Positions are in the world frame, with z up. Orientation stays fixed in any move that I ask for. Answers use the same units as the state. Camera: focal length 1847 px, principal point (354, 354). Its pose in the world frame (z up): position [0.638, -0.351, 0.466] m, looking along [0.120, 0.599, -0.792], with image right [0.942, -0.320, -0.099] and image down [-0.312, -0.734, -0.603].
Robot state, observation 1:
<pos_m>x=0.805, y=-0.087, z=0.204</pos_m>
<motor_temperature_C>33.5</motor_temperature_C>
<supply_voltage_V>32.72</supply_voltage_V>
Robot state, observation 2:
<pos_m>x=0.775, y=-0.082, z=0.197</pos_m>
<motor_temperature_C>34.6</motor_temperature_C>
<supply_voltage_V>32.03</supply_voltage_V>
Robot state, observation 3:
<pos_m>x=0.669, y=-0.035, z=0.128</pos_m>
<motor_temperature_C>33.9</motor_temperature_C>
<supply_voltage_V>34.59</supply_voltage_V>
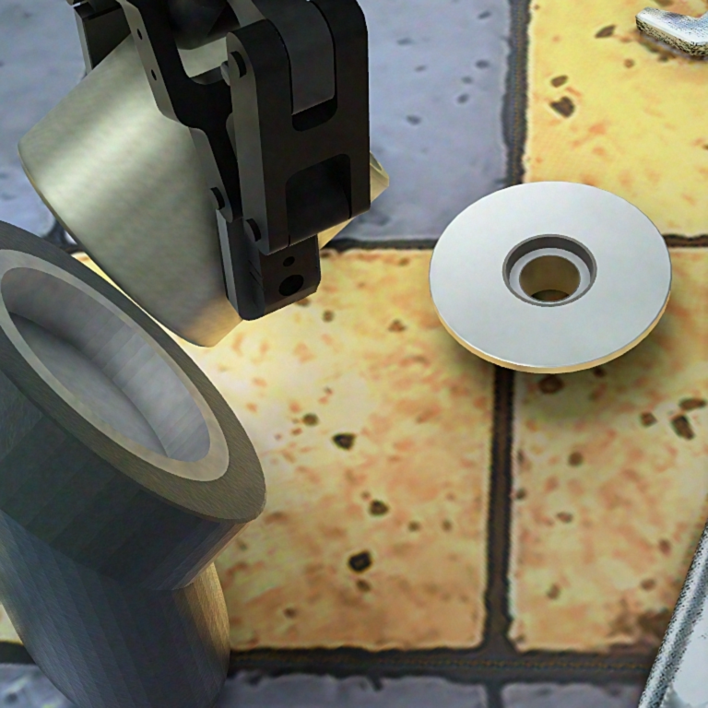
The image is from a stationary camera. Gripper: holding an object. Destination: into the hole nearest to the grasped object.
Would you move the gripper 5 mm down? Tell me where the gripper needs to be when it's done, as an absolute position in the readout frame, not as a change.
x=0.669, y=-0.035, z=0.123
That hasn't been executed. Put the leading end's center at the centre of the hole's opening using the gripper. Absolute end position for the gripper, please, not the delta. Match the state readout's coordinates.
x=0.658, y=-0.041, z=0.093
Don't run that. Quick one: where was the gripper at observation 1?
x=0.805, y=-0.087, z=0.204
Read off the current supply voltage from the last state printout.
34.59 V
